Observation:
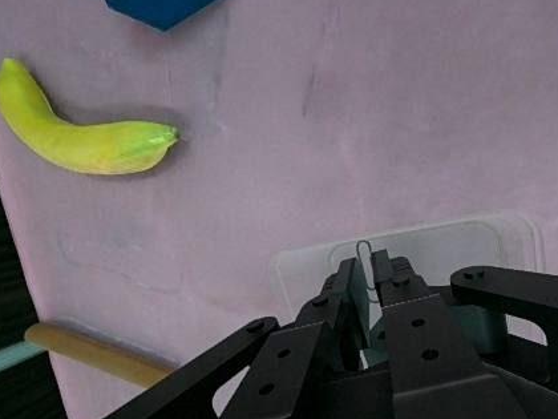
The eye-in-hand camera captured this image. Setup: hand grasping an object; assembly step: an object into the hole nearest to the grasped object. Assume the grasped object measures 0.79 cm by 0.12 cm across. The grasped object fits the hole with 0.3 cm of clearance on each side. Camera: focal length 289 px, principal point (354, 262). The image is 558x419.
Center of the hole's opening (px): (392, 333)
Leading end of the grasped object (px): (376, 303)
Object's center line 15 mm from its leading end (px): (368, 270)
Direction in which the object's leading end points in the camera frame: [0.25, 0.97, -0.01]
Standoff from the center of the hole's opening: 0.0165 m
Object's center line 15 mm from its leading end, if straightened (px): (365, 271)
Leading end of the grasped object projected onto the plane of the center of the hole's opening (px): (388, 336)
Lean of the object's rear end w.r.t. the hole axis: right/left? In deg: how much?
Right, 5°
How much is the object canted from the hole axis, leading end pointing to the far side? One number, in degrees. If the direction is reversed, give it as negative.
-12
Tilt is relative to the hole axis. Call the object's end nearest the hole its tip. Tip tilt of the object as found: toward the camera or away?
As found, the tip is tilted 12° toward the camera.
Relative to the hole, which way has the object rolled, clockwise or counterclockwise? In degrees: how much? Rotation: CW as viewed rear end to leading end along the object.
Can't tell exactly from this view: somewhere between 23° clockwise and 11° counterclockwise. A closer look or another angle would help.
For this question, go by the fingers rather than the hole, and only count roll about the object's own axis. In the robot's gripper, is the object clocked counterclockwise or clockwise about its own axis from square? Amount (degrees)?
Unclear from this view: probably between 32° clockwise and 2° counterclockwise. I'd look again from closer, or from another side.
